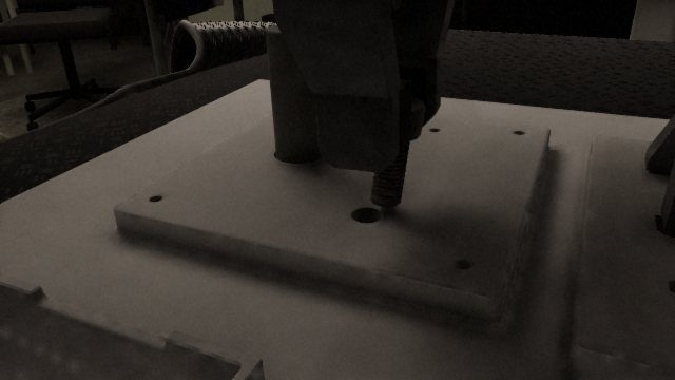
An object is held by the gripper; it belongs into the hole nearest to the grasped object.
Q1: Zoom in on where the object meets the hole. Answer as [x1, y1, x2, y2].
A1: [320, 130, 440, 250]
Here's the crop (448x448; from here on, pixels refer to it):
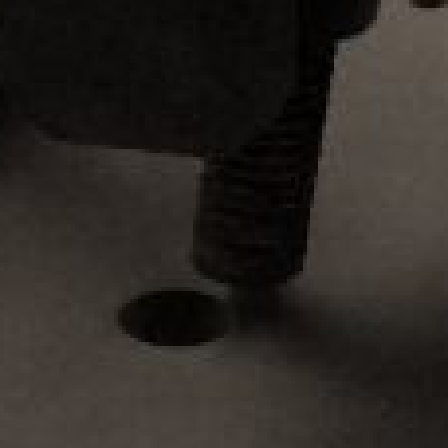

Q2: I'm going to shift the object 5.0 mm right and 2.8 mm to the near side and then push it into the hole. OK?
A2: Not yet. That move goes the wrong way. Tilt the object's upper end 6 deg left and 2 deg to the far side, pivoting on its leading end. Move the object 5.0 mm left and 2.8 mm to the near side. Then slide it straight in.

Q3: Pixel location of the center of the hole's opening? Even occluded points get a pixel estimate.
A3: [176, 316]

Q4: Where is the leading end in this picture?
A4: [246, 262]

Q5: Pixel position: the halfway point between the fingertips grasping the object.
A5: [247, 54]

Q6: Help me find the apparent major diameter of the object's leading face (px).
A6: 114

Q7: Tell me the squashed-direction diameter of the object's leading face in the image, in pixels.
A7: 56

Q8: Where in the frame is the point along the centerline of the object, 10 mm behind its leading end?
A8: [263, 140]

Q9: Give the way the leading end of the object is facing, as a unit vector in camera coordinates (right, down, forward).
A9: [-0.08, 0.87, 0.49]

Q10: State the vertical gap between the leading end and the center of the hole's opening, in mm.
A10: 3.0

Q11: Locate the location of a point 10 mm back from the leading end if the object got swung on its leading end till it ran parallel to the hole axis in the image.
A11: [247, 137]

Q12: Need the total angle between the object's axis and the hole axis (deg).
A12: 7
